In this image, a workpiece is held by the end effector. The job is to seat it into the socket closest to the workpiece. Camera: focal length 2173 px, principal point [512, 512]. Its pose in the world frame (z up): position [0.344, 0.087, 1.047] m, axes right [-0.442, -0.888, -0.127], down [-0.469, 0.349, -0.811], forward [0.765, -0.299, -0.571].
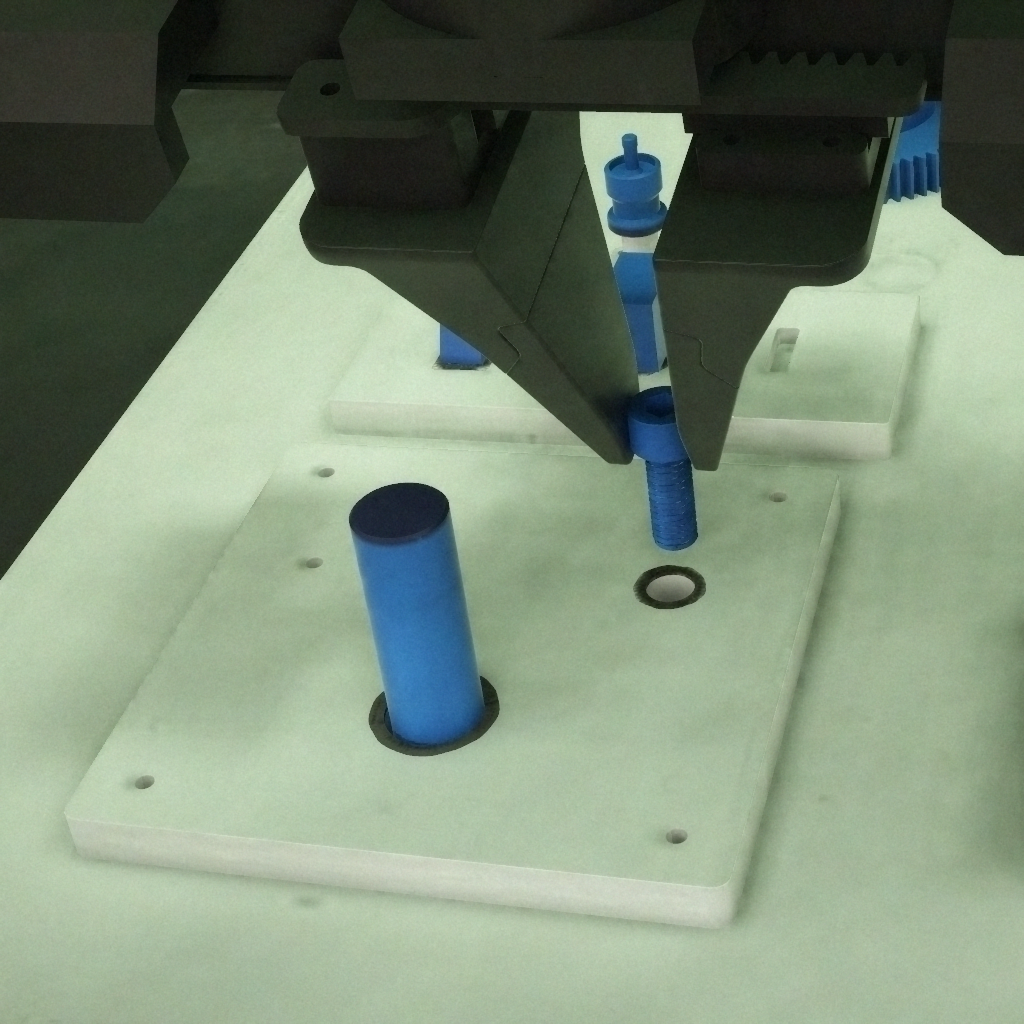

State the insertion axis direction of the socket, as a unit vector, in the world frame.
[0.00, 0.00, -1.00]

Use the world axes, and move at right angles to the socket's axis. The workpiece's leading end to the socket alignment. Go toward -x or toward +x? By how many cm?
0.2 cm -x

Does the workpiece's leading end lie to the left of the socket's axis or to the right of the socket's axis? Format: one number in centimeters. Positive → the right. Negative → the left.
+0.2

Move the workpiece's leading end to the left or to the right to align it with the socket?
Left

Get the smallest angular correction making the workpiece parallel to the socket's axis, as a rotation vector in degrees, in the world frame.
[0, 0, 0]

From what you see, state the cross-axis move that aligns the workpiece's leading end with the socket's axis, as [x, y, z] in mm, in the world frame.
[-2.3, 3.2, 0.0]

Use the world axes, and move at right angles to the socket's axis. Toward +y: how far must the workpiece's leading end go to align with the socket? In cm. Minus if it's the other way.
+0.3

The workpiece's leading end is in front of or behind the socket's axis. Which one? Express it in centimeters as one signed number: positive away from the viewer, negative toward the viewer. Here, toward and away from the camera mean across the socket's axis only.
+0.4

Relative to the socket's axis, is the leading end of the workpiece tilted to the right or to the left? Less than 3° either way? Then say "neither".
neither
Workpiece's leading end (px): [675, 537]
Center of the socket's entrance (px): [670, 586]
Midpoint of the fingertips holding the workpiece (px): [660, 453]
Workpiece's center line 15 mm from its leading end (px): [668, 466]
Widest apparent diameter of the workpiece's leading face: 45 px
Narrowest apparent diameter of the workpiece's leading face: 26 px
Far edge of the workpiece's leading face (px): [674, 524]
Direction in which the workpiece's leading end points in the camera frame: [0.12, 0.81, 0.57]

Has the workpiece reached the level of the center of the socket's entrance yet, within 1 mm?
No
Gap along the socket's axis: 0.8 cm
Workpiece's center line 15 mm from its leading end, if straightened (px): [668, 466]
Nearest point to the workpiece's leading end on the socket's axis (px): [666, 550]
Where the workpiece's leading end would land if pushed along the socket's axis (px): [679, 573]
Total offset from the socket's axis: 0.4 cm
